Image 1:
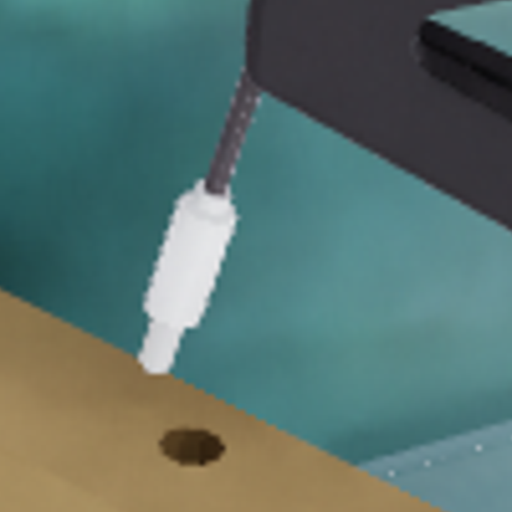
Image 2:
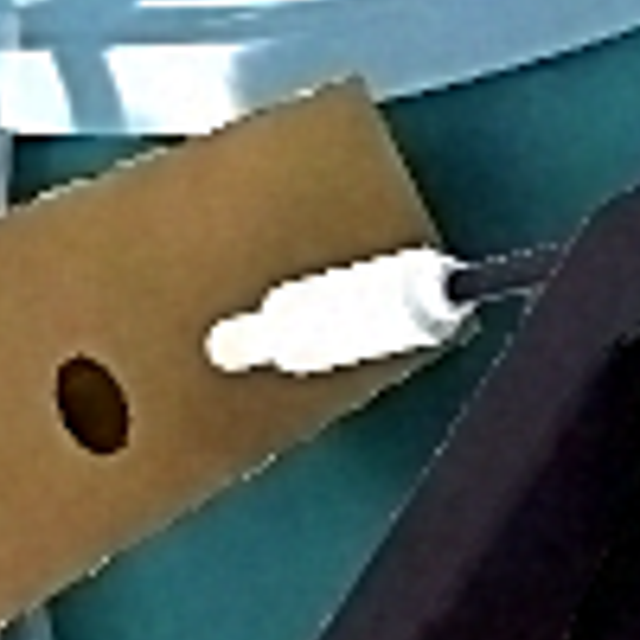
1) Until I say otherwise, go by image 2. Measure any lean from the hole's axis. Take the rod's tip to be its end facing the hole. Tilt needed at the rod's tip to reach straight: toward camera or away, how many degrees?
Toward, 10°

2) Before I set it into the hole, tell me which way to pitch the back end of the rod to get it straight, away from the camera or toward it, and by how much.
Away from the camera by 10°

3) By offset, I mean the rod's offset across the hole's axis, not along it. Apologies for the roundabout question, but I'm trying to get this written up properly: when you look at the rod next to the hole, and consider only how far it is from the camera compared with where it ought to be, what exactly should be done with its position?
Move it closer to the camera

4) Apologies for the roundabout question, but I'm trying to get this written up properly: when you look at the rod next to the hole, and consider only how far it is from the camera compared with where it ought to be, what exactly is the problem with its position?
It's too far from the camera

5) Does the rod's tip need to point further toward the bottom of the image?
Yes

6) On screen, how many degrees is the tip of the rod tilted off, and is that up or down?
8°, up
